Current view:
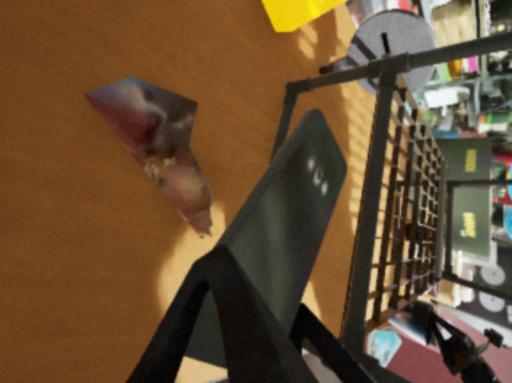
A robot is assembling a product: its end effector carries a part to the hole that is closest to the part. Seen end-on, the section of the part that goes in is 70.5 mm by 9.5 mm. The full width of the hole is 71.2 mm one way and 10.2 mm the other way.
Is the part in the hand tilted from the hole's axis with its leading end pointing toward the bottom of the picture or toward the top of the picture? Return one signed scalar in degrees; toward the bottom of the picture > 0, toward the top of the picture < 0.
-1
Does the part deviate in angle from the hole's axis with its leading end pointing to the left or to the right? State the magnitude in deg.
8° left
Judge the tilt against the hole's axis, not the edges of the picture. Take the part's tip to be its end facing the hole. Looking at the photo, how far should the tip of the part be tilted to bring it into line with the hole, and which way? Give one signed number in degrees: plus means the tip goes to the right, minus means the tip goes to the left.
8°
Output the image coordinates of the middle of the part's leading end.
(330, 138)
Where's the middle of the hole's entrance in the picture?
(388, 60)
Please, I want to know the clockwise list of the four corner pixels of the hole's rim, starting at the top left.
(377, 34), (385, 31), (397, 84), (390, 86)
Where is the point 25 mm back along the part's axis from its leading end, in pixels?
(320, 160)
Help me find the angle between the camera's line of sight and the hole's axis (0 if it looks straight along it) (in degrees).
26
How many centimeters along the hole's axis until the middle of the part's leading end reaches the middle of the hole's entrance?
Can't tell exactly at this size: about 16.80 to 20.20 cm. A closer look would settle it.
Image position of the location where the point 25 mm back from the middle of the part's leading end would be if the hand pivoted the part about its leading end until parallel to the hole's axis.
(316, 158)
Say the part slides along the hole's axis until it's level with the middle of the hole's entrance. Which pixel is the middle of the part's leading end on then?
(389, 57)
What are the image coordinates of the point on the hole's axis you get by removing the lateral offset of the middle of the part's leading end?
(330, 142)
